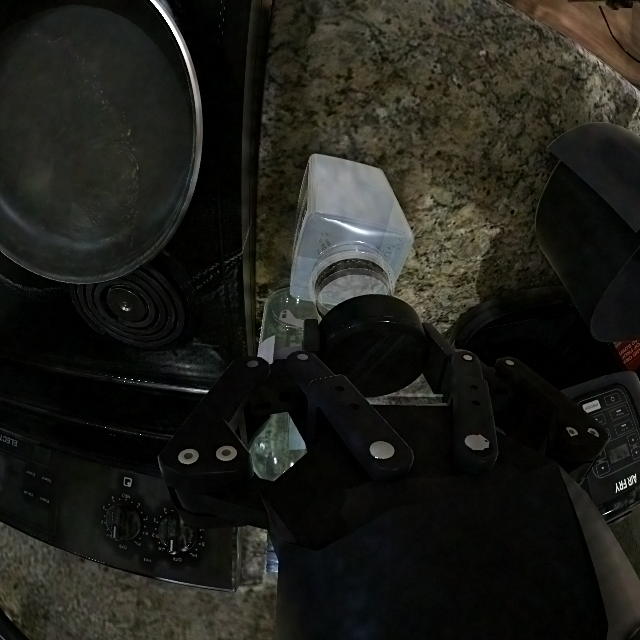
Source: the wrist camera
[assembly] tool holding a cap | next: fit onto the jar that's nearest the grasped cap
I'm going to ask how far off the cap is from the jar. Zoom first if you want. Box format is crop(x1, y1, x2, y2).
crop(260, 220, 460, 420)
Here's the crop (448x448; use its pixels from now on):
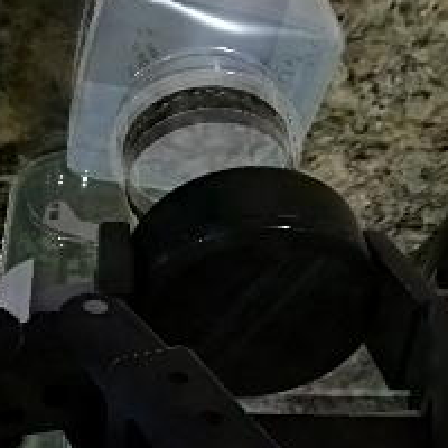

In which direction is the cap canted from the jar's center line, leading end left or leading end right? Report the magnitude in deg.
0.9 deg left

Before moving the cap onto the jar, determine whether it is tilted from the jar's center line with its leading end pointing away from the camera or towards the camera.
Away

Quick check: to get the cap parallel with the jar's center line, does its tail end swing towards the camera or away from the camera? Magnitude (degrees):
5.6 deg away

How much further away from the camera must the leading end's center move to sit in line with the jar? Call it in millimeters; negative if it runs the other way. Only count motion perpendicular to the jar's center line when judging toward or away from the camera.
9

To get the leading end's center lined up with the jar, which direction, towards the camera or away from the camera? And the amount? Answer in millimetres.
9 mm away
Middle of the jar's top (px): (211, 189)
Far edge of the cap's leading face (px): (253, 337)
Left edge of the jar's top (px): (121, 201)
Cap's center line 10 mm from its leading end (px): (250, 292)
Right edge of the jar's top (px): (301, 176)
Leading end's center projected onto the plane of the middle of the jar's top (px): (229, 162)
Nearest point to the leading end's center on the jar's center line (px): (223, 287)
